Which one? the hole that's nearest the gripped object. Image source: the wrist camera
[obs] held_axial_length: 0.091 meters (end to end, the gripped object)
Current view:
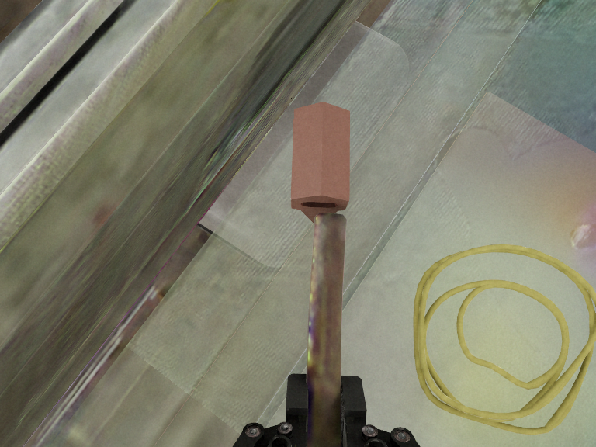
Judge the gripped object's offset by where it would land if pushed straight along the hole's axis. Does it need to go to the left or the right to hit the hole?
left
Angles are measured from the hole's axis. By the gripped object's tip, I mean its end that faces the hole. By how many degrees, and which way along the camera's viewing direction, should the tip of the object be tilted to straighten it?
3° away from the camera
